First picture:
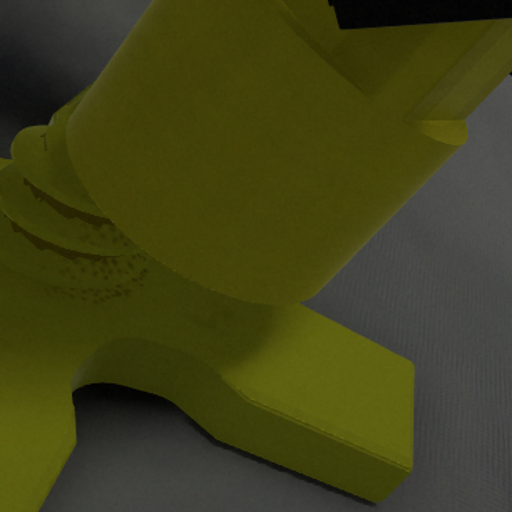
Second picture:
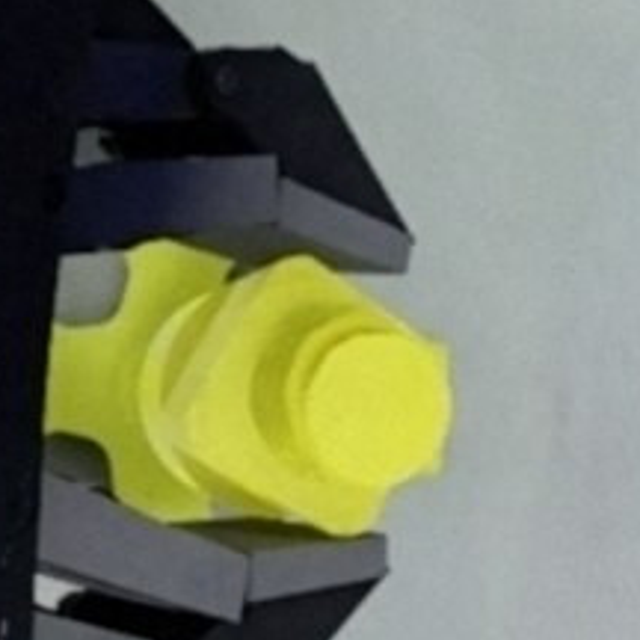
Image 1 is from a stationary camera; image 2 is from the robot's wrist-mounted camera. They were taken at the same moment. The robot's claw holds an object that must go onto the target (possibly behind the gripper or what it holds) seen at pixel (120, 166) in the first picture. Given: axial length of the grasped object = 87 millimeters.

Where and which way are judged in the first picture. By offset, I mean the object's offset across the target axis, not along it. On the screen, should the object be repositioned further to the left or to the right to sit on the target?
It should be repositioned further to the left.
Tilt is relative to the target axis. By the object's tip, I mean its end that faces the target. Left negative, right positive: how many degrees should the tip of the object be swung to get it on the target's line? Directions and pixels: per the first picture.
6°
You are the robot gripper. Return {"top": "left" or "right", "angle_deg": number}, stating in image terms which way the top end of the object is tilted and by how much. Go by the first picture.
{"top": "right", "angle_deg": 6}
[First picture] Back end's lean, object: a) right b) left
a
